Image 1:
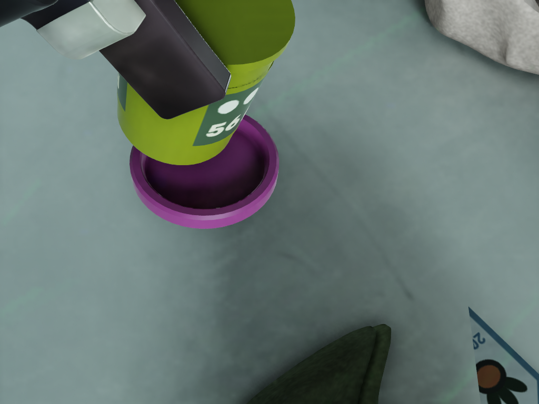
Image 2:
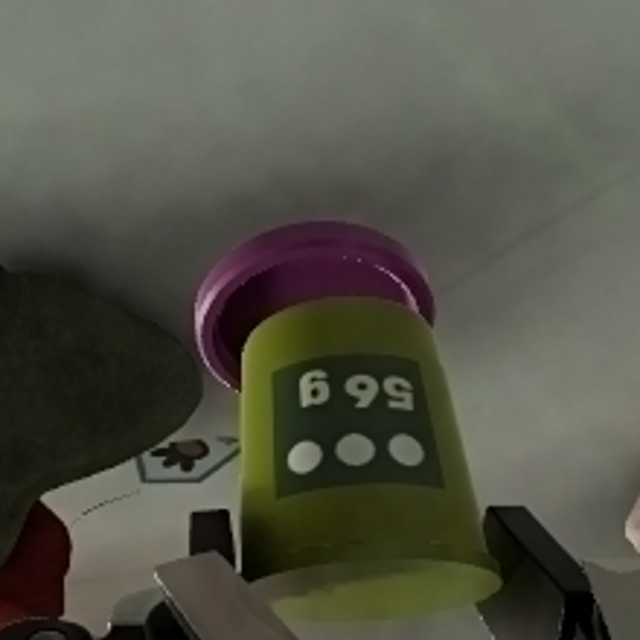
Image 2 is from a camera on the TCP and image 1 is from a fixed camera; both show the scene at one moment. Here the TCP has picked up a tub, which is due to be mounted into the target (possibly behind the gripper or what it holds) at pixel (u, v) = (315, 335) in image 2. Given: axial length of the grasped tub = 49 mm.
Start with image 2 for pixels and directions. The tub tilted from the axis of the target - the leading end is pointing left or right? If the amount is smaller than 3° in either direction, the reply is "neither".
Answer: neither

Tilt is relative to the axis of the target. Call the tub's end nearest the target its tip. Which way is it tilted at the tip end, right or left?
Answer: right

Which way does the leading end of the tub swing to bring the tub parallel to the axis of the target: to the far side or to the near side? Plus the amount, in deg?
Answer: far side, 13°

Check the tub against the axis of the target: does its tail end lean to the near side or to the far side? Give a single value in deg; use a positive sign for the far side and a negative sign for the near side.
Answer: 13

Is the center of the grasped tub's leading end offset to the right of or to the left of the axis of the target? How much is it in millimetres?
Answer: right, 4.2 mm

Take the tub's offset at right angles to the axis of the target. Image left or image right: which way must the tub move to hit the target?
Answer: Image left

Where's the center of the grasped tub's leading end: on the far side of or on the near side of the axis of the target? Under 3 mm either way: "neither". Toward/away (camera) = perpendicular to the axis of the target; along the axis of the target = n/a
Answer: near side

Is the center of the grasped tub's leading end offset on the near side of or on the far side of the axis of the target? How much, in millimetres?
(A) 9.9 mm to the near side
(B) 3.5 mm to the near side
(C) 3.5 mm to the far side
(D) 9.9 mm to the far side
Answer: A
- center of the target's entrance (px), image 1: [205, 156]
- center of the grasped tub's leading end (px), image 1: [175, 119]
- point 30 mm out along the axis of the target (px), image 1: [204, 92]
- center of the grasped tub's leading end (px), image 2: [337, 346]
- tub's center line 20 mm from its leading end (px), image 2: [344, 441]
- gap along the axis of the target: 12.4 mm
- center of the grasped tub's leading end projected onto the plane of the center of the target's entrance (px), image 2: [332, 299]
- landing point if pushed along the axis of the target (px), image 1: [177, 144]
